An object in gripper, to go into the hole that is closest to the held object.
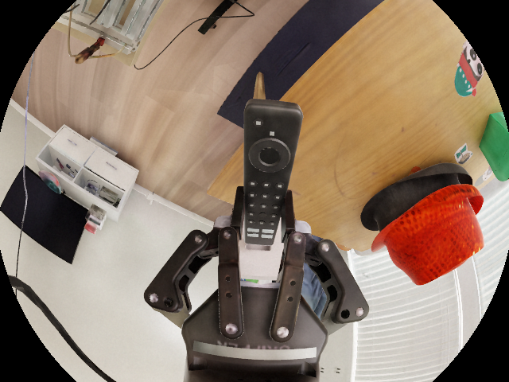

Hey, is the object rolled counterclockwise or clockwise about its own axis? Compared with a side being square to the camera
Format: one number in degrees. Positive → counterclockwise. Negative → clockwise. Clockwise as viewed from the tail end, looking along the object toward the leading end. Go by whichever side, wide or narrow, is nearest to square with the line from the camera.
3
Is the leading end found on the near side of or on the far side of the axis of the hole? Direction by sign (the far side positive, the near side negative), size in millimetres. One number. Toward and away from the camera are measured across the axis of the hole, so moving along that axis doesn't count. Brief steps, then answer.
Leading end at (259, 239), hole at (258, 244)
Gap along the axis ≈ 26.8 mm
Pushed straight in, it lands at (257, 247)
Its miss has a component of 3.3 px to the near side
Scale that way ≈ 0.73 px/mm
Offset = 3.3 / 0.73 = 4.5 mm
Answer: -4.5
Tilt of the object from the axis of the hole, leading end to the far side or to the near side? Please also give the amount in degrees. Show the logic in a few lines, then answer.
If it were straight, the object would be seen about 21° from end-on
It's seen about 29° from end-on
Its tail end leans 29 - 21 = 8° to the far side, so its leading end points to the near side
Answer: near side, 8 degrees
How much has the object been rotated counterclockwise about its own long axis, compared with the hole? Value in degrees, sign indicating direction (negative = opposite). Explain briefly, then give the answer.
Across its leading end, its midline runs from (246, 238) to (272, 240)
Matched to the hole, that would run from (246, 239) to (272, 240)
So it's rolled about 1° clockwise
Answer: -1
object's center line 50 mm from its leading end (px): (262, 213)
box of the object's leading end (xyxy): [245, 233, 272, 246]
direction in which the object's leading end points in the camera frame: [-0.04, 0.69, 0.72]
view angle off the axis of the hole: 20 degrees
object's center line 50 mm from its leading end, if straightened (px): (262, 219)
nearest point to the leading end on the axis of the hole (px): (259, 236)
